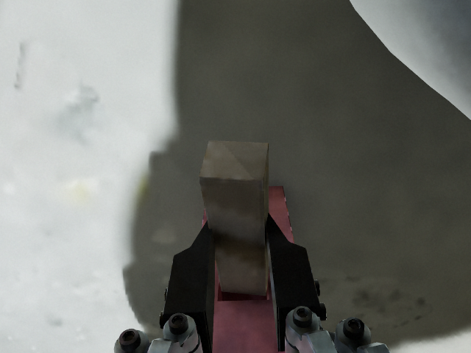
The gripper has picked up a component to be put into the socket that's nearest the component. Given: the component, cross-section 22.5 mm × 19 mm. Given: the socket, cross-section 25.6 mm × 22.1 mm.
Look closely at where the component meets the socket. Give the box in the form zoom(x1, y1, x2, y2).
zoom(60, 93, 320, 353)
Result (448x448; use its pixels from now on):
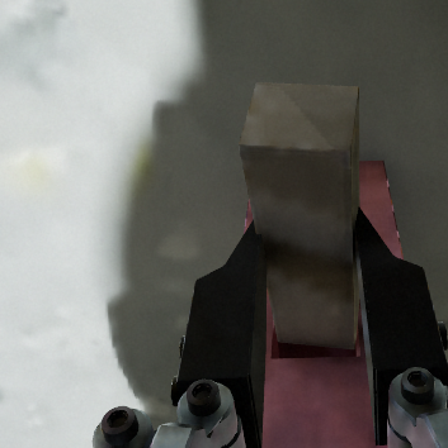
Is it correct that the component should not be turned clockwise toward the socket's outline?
Yes
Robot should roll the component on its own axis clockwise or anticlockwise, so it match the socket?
anticlockwise
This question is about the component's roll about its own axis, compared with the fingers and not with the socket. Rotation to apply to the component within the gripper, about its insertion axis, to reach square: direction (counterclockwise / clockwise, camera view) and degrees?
counterclockwise, 10°
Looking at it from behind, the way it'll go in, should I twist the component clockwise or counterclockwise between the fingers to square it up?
counterclockwise
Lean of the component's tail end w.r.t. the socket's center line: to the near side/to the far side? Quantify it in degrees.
18 degrees to the near side
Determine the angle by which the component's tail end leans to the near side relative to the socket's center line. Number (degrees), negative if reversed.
18
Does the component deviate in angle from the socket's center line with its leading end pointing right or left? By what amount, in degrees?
1 degree right
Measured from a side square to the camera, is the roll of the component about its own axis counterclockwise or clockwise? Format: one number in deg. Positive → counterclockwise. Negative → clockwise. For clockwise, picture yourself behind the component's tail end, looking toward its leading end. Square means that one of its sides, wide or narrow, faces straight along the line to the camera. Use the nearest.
-12
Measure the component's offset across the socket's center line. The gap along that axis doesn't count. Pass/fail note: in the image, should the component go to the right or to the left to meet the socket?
To the left
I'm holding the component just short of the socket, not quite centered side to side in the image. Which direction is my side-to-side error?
Rightward.
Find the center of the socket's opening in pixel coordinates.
[315, 329]
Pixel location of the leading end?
[319, 316]
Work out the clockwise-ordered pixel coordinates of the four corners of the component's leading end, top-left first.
[287, 285], [360, 292], [354, 350], [277, 342]
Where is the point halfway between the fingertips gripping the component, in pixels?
[308, 212]
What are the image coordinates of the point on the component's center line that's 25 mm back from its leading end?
[315, 270]
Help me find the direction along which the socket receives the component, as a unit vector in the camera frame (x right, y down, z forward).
[0.05, 0.88, 0.48]
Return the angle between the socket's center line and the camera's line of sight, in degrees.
46
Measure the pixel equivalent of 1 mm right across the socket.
3.3
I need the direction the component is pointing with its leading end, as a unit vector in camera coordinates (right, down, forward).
[0.07, 0.69, 0.72]
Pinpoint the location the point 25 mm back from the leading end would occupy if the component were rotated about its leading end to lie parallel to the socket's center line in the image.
[316, 249]
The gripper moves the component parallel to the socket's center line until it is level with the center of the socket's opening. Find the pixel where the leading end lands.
[320, 327]
